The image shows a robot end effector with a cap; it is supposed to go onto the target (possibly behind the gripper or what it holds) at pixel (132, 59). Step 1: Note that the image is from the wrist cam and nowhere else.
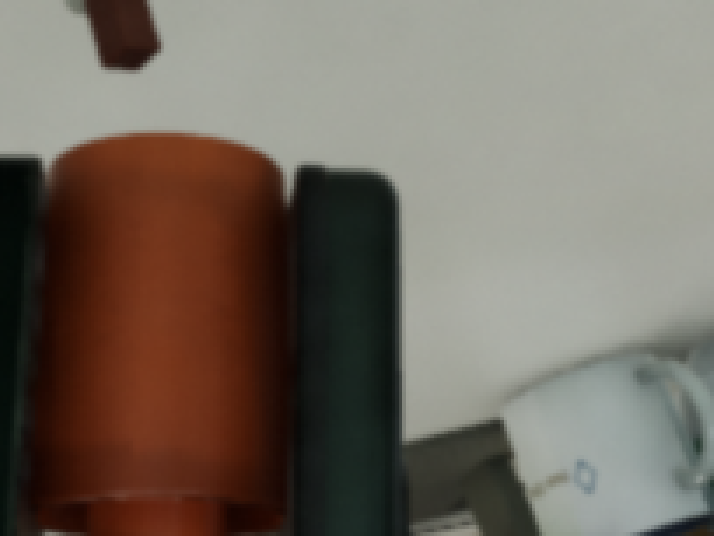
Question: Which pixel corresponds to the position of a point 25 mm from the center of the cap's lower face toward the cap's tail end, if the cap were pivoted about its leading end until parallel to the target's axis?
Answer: (259, 495)
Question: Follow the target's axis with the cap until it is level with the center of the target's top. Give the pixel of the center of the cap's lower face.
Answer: (138, 79)
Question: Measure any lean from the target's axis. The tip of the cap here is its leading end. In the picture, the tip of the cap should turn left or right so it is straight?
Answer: left
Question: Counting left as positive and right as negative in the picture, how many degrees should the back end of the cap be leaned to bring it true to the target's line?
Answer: -16°
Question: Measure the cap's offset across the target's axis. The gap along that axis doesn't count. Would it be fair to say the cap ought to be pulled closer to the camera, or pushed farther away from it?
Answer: pulled
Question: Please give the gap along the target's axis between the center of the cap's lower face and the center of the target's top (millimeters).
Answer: 8 mm
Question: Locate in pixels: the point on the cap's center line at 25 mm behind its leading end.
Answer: (158, 510)
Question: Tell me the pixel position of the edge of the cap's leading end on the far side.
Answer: (177, 217)
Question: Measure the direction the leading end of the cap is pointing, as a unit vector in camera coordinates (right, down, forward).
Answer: [0.00, -0.92, 0.39]
